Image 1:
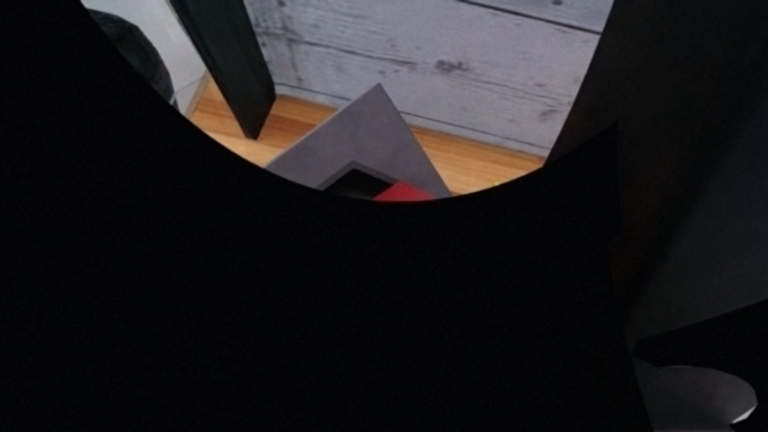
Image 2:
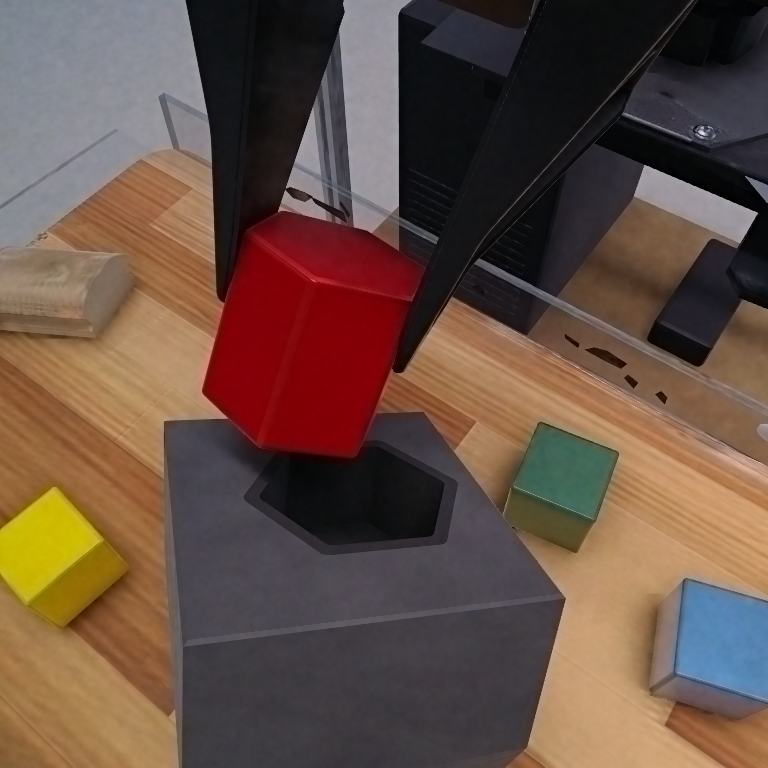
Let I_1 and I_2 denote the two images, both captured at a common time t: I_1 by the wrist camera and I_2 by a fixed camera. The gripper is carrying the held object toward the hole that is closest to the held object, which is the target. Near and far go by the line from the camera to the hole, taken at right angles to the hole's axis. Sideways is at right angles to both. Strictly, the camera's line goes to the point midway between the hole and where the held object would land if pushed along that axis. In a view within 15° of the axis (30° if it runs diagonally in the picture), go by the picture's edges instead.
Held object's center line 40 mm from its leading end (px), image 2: (344, 251)
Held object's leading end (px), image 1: (404, 228)
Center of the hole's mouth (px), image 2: (356, 490)

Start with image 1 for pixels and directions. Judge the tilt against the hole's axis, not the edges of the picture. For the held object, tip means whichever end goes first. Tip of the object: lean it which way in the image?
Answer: Left

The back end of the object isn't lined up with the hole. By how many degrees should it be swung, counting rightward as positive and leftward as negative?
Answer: +12°
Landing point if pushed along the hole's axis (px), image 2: (287, 468)

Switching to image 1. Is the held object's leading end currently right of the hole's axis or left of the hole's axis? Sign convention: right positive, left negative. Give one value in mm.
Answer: +16.4

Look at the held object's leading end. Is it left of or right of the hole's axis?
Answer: Right
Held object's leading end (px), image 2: (292, 407)
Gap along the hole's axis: 16.6 mm
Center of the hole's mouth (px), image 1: (359, 216)

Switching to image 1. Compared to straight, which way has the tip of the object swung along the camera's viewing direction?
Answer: Away from the camera

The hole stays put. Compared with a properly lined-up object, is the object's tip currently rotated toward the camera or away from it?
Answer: The tip is rotated 6° away from the camera.
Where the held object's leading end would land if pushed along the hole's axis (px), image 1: (397, 216)

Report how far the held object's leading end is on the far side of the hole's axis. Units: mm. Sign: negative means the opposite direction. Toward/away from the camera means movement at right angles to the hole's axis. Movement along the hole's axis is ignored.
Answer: +7.9

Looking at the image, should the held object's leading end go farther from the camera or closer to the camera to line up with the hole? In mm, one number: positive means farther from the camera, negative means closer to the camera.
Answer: -7.9
